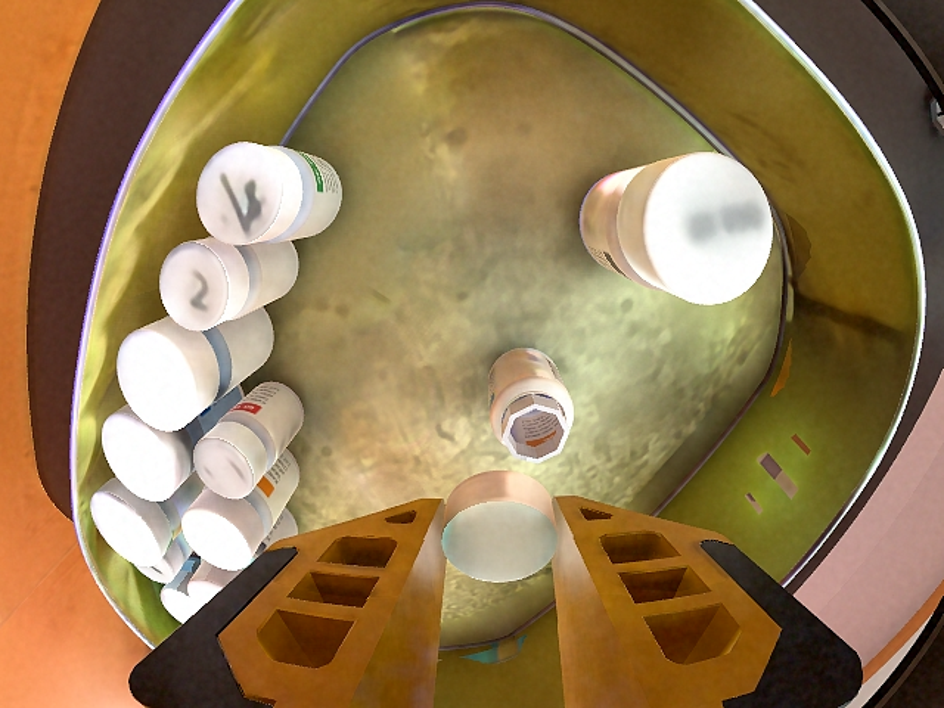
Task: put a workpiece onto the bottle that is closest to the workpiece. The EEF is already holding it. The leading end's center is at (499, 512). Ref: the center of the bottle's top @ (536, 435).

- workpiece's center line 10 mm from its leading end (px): (499, 543)
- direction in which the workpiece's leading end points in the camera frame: [0.04, -0.34, 0.94]
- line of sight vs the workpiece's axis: 40.3°
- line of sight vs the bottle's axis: 29.3°
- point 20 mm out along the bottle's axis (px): (546, 474)
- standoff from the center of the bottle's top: 29.5 mm
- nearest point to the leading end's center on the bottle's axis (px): (551, 497)
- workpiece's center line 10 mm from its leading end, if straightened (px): (501, 541)
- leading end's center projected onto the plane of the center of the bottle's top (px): (495, 447)
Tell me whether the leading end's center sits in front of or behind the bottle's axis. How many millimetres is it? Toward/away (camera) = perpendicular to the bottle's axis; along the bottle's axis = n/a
behind, 1.9 mm
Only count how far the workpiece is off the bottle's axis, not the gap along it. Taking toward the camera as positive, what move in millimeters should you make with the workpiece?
1.9 mm
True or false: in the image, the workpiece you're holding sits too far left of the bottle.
True
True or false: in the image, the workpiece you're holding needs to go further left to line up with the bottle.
False
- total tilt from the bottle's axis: 2.6°
